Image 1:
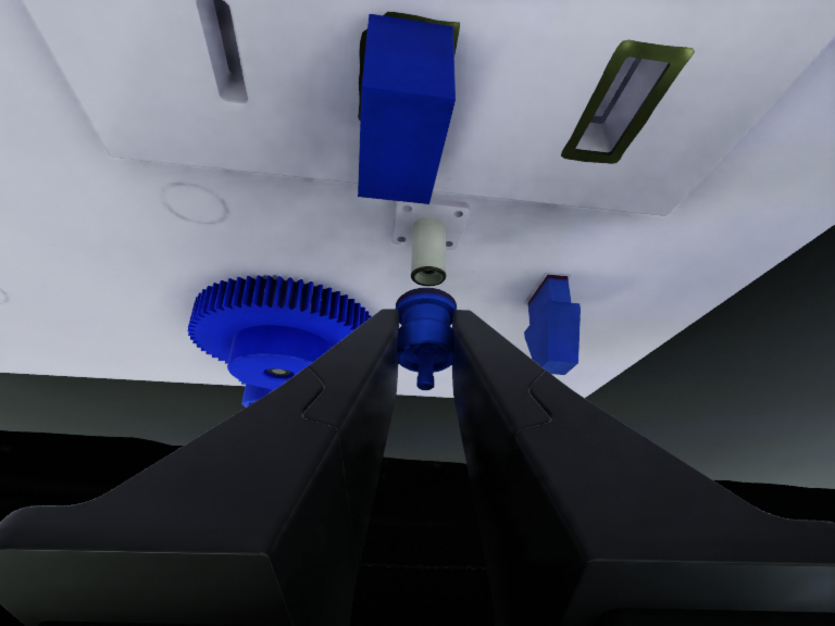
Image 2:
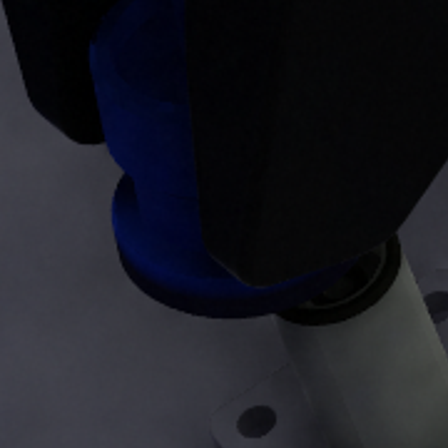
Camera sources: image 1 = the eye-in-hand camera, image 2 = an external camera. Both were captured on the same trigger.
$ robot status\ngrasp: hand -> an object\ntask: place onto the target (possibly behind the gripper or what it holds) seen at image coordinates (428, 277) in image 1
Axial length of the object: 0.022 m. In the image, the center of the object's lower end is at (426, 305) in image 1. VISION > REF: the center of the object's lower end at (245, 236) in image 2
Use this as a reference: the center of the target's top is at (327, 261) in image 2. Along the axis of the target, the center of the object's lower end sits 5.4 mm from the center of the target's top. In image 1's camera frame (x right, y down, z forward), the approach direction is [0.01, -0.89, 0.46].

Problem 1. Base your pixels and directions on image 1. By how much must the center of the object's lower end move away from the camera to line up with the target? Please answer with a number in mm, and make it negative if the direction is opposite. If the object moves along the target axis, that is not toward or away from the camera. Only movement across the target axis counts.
-3.8
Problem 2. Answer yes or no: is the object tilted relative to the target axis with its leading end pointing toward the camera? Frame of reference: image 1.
No
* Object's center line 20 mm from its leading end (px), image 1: (425, 377)
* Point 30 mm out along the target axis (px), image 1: (428, 399)
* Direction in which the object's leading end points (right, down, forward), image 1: [0.02, -0.79, 0.61]
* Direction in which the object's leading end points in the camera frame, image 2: [0.09, 0.76, 0.65]
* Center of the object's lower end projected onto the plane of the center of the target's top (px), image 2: (271, 296)
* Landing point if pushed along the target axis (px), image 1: (426, 285)
